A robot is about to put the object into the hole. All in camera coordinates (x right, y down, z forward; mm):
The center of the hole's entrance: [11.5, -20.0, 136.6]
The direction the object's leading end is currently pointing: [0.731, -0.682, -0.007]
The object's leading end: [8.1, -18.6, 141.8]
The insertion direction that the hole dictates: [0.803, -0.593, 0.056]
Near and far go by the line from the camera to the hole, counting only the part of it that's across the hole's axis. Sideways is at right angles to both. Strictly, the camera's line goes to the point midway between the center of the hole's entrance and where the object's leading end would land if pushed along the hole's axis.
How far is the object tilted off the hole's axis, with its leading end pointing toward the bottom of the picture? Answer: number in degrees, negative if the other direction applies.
-7
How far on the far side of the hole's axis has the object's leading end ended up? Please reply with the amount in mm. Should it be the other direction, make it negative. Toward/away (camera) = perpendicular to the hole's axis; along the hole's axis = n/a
5.4
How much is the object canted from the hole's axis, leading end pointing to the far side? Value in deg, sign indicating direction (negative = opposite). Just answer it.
-3
